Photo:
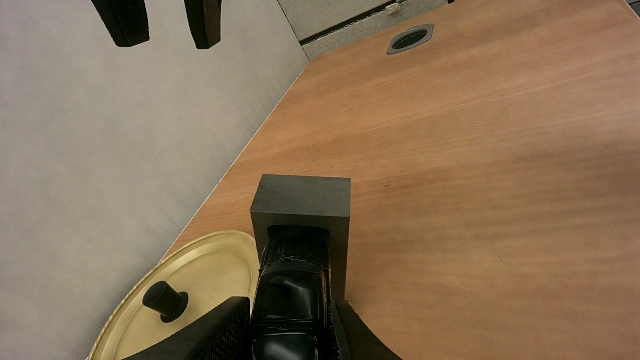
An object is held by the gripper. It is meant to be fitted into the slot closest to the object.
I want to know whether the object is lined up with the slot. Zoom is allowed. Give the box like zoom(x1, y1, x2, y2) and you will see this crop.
zoom(200, 150, 410, 360)
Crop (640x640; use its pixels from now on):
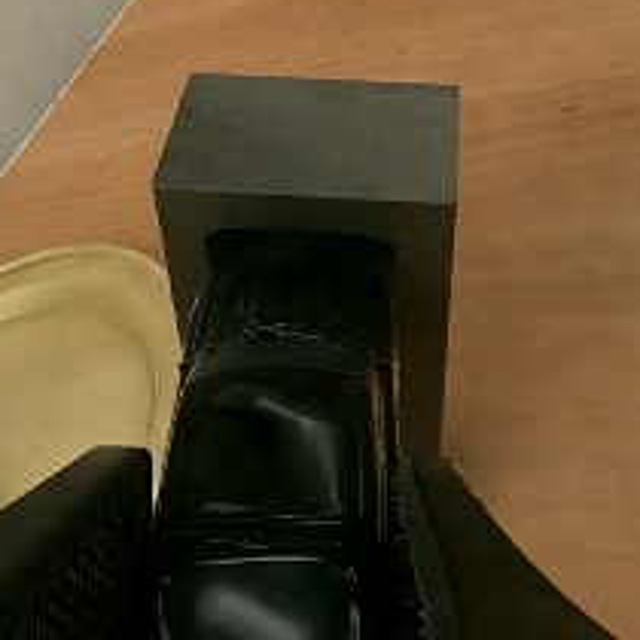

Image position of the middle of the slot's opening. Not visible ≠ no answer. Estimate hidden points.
(300,261)

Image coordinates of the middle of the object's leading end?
(297,273)

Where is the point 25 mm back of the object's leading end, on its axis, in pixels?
(287,411)

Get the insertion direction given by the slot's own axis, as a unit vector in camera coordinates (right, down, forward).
[0.08, -0.62, 0.78]

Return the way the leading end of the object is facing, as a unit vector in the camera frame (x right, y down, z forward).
[0.00, -0.56, 0.83]

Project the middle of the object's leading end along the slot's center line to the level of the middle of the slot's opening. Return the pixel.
(299,259)

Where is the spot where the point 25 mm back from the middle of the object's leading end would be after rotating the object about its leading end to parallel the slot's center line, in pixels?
(270,420)

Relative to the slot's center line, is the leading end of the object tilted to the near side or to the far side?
far side

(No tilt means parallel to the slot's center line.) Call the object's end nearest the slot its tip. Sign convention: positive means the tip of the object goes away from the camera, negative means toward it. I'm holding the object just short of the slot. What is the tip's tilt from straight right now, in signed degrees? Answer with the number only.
5

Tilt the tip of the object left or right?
Right

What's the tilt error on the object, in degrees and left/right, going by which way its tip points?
4° left

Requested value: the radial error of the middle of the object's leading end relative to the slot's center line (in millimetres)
0.4
